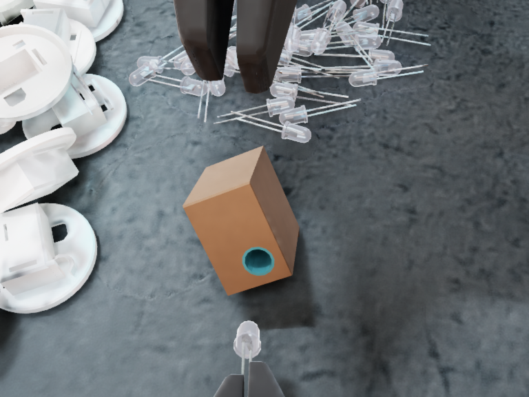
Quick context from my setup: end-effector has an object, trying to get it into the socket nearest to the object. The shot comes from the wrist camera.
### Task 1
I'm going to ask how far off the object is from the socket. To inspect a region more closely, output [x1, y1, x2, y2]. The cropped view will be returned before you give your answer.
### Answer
[130, 157, 370, 397]
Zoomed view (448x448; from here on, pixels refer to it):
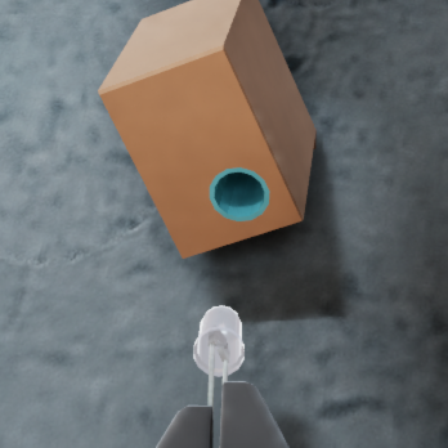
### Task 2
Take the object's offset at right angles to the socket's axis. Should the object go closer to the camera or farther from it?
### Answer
Closer
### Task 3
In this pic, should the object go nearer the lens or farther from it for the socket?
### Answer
Nearer
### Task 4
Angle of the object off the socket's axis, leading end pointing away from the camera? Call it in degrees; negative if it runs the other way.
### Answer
9
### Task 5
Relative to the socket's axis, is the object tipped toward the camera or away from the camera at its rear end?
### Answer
Toward
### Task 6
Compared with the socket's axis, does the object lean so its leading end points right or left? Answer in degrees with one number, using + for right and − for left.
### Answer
-4
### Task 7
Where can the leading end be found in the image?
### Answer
(221, 317)
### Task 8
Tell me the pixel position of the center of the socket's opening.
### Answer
(239, 194)
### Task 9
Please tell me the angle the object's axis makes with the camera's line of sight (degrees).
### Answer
27 degrees
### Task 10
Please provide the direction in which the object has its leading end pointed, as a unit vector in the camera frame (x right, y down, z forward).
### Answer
[0.01, -0.25, 0.97]
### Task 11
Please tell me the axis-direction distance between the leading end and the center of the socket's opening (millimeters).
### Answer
12.4 mm
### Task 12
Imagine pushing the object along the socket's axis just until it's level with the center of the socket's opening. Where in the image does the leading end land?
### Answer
(235, 261)
